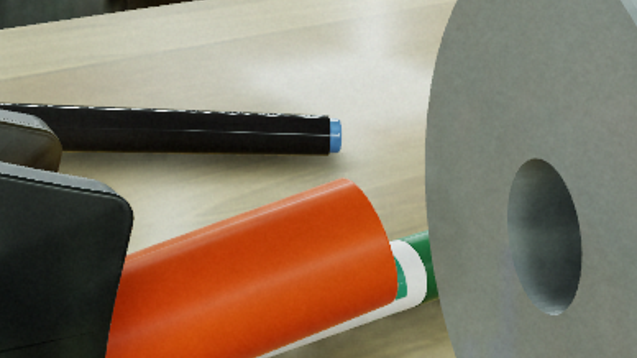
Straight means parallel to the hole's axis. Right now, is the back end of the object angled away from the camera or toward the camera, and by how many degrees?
Away from the camera, 2.9 degrees

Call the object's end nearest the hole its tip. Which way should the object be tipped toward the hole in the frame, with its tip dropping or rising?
dropping

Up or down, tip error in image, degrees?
Up 12.8°

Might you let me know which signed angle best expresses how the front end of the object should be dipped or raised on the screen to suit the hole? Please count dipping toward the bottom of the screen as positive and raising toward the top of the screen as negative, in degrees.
+12.8°

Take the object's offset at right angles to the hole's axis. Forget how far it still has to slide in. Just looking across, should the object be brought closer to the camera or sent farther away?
closer

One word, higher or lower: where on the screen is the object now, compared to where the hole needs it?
higher

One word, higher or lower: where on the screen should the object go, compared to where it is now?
lower
